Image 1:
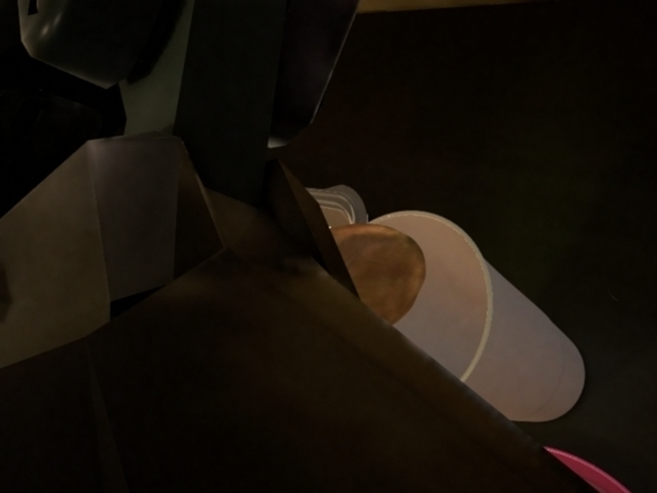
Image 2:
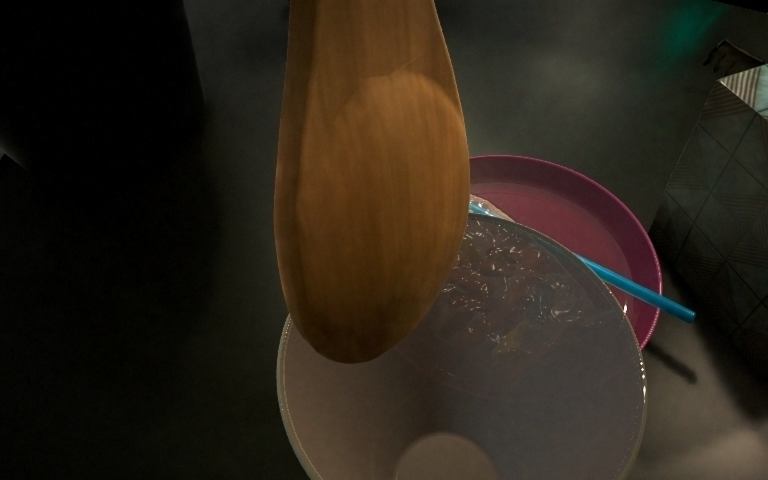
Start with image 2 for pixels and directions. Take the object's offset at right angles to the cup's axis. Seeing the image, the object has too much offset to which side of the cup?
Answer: The left
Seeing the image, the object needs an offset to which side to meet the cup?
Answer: The right
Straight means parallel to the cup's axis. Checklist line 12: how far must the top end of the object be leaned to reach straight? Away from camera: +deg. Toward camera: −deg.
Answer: -12°
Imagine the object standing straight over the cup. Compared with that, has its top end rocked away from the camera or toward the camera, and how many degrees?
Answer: Away from the camera, 12 degrees.
